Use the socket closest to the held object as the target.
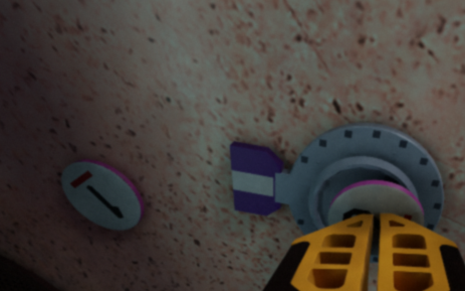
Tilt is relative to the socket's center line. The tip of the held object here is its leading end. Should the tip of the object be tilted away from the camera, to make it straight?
Yes
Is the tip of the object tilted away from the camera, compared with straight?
No
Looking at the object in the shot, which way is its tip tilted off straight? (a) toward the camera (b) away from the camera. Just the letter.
a
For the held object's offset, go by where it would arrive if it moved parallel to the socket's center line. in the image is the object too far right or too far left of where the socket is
too far right
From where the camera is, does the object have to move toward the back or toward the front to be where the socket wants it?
back
